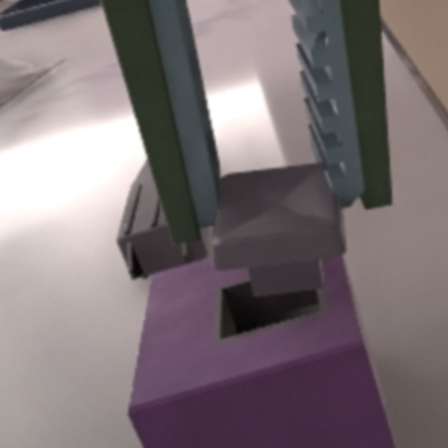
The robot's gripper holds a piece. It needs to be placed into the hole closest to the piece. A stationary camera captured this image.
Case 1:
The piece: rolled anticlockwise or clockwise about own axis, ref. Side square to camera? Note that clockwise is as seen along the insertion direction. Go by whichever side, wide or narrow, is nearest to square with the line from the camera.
clockwise
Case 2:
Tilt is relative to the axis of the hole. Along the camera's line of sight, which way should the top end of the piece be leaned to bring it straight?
Away from the camera
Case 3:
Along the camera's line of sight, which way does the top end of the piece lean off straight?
Toward the camera
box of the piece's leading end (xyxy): [253, 248, 323, 296]
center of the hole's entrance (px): [268, 299]
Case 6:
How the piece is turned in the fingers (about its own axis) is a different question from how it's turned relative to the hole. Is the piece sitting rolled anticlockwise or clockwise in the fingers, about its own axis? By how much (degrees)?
7 degrees clockwise
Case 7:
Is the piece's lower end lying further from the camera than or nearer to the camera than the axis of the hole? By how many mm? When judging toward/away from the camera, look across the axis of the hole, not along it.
4.8 mm nearer
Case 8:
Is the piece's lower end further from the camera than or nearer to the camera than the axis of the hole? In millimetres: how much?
4.8 mm nearer
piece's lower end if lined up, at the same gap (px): [256, 265]
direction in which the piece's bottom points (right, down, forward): [0.10, 0.83, 0.55]
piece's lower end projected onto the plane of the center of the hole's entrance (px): [300, 306]
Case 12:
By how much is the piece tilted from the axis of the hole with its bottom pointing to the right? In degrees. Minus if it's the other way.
-7
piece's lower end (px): [288, 271]
